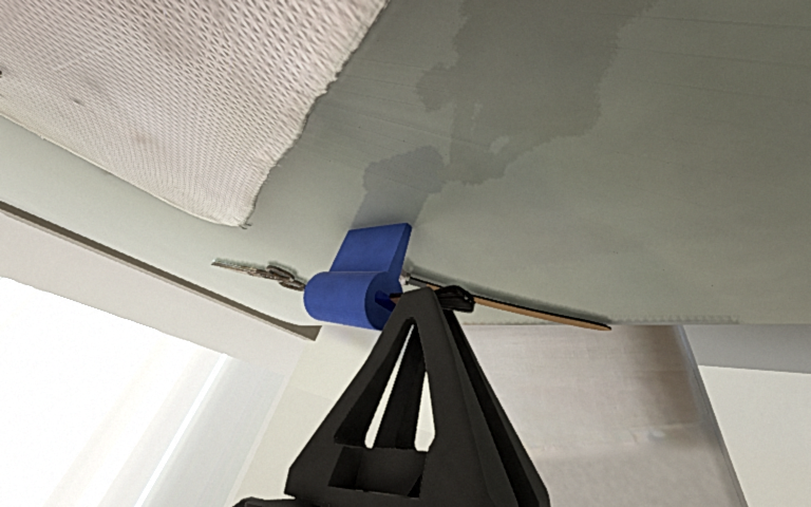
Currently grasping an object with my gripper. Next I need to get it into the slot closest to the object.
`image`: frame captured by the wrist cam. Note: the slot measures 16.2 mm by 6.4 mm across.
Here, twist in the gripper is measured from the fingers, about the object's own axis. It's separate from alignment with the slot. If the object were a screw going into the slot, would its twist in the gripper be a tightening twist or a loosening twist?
It would be a tightening twist of 6.5 degrees.

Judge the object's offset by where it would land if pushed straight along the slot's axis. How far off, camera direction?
5 mm too far from the camera.

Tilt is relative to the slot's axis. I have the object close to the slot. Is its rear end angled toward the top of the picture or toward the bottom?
Top

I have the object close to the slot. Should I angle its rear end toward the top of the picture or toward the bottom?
Bottom

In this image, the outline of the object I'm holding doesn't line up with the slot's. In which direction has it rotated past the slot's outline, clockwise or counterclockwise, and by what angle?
Clockwise, 7.6°.

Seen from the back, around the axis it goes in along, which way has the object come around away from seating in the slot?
Clockwise

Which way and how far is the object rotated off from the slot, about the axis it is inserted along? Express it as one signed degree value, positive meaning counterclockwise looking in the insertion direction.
-7.6°
